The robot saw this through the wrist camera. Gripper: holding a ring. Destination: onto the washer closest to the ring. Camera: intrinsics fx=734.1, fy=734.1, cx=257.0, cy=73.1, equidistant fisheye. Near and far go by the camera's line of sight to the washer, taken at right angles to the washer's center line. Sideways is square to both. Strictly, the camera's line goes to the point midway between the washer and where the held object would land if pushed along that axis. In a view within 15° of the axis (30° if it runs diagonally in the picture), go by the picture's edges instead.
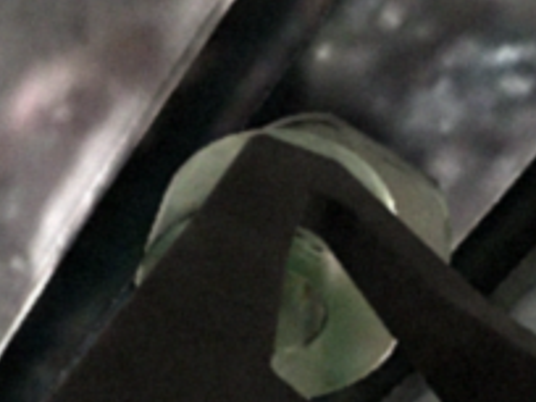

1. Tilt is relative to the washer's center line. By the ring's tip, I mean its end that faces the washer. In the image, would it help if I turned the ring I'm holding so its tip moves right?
Yes
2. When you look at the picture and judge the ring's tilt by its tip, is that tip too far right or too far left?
The tip is too far left.
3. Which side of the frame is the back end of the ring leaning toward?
Right
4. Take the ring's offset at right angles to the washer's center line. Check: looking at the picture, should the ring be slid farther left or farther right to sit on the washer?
Farther right
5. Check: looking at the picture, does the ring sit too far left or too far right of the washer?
Too far left
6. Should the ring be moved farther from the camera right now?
Yes
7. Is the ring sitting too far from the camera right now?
No
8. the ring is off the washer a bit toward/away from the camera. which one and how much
toward, 2 mm
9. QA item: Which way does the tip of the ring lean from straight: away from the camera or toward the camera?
The tip leans 8° toward the camera.
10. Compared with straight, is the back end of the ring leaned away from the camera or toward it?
Away from the camera
